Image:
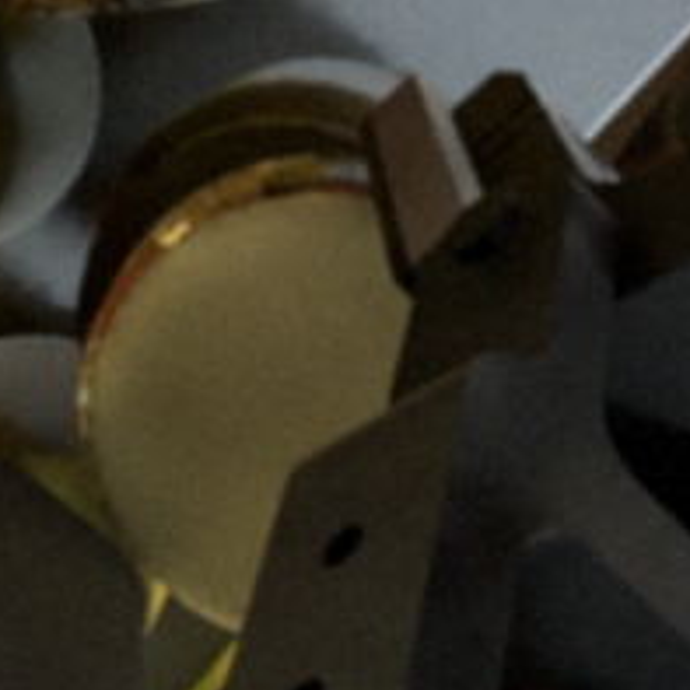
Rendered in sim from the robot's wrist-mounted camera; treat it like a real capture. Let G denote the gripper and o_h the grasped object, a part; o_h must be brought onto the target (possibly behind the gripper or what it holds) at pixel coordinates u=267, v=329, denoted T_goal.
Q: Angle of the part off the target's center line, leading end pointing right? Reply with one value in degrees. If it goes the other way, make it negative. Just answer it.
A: 1.2
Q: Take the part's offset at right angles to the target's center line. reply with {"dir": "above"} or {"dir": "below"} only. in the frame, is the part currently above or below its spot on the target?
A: {"dir": "below"}
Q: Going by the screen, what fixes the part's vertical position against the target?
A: Bring it higher
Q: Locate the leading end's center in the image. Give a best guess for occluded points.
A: (332, 397)
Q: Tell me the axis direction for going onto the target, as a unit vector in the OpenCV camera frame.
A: [0.13, -0.28, 0.95]
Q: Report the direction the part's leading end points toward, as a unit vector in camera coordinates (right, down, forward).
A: [0.15, -0.34, 0.93]
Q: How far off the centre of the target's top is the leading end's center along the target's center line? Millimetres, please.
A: Hard to tell from nearly end-on: about 5 to 23 mm. A look from the side would settle it.
